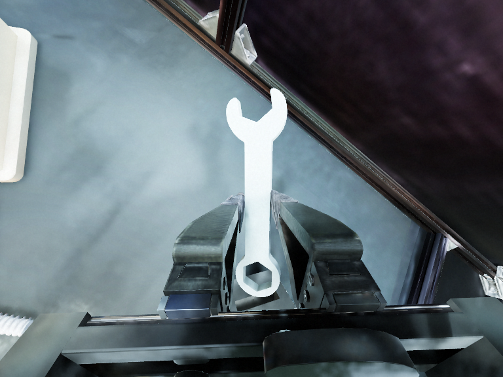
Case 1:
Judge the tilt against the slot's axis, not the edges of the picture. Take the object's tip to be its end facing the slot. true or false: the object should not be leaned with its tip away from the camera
false
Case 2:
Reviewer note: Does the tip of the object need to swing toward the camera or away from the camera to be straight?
The tip needs to swing 11° away from the camera.
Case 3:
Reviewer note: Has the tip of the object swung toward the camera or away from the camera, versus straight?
The tip has swung 11° toward the camera.
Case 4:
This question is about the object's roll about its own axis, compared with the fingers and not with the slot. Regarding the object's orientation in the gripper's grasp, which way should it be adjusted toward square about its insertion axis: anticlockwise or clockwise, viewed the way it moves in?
Anticlockwise
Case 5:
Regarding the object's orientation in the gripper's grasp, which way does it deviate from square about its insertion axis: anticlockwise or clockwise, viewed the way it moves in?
Clockwise
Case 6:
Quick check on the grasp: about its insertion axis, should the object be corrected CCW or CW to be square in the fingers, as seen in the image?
CCW
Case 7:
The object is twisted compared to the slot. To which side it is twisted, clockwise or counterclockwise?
Clockwise
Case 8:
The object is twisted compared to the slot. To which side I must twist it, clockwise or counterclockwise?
Counterclockwise
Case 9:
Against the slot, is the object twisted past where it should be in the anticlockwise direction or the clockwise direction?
clockwise
